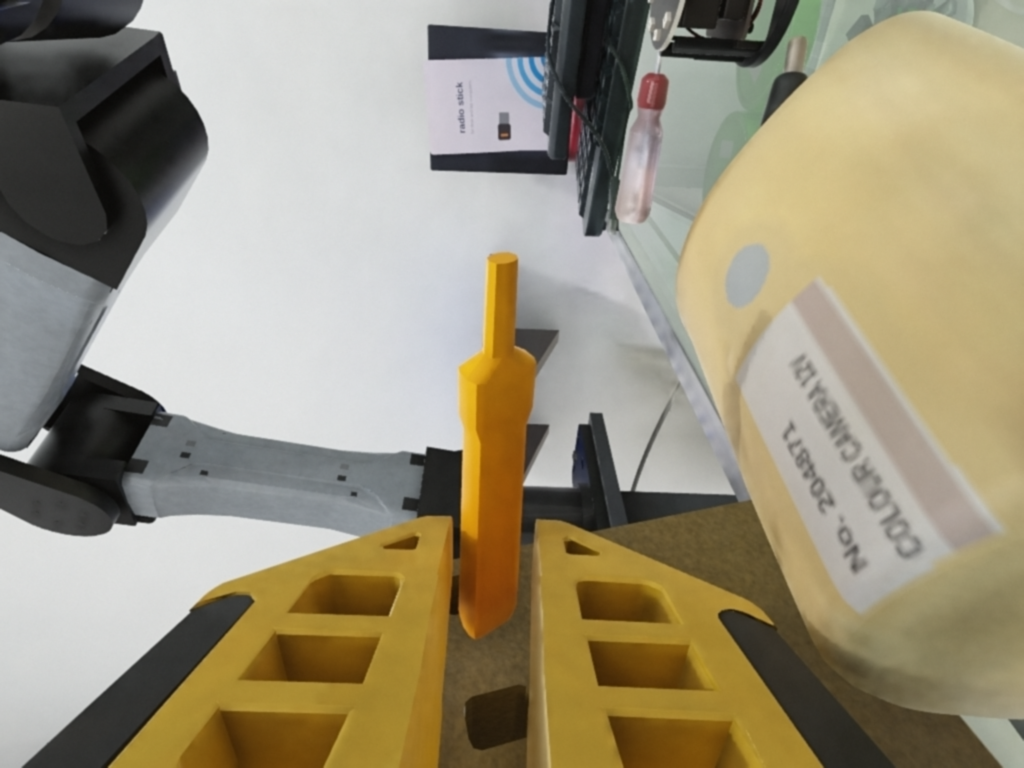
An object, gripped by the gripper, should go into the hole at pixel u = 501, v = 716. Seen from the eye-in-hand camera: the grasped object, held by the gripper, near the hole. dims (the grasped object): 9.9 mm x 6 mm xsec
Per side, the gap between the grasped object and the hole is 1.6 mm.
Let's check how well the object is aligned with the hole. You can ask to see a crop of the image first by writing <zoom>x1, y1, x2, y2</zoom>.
<zoom>330, 368, 730, 768</zoom>
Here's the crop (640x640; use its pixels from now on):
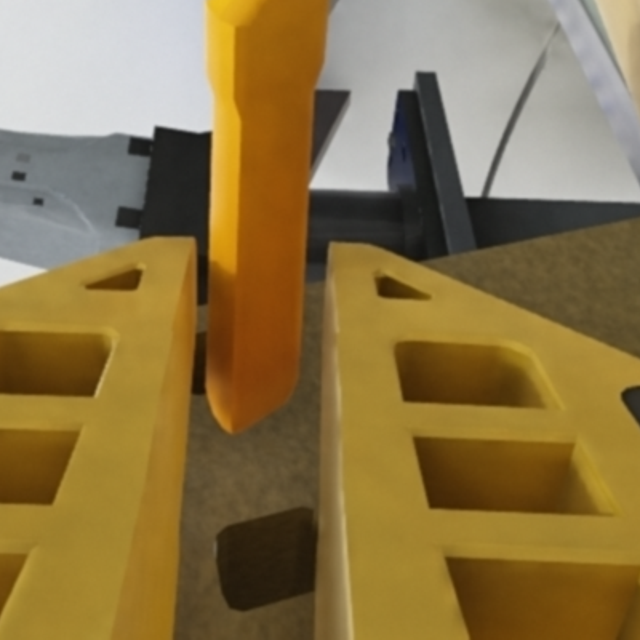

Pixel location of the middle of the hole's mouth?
(273, 556)

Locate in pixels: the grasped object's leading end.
(251, 399)

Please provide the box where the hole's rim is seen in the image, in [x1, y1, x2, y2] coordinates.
[209, 502, 340, 616]

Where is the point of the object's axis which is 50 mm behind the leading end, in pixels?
(264, 48)

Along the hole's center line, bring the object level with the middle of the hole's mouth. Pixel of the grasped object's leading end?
(249, 473)

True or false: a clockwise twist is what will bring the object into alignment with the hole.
True

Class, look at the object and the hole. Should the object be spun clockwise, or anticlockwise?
clockwise

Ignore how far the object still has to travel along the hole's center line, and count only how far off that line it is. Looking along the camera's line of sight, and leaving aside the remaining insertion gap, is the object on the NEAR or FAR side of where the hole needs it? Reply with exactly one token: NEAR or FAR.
FAR

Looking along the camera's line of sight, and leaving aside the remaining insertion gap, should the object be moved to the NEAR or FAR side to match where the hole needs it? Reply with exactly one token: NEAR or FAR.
NEAR

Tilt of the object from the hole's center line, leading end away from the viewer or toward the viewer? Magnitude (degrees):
0°

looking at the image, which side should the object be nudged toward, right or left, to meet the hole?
right

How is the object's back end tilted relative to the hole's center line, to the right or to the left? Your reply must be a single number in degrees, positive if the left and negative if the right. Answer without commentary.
0

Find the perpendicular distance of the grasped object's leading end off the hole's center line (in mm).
10.0 mm
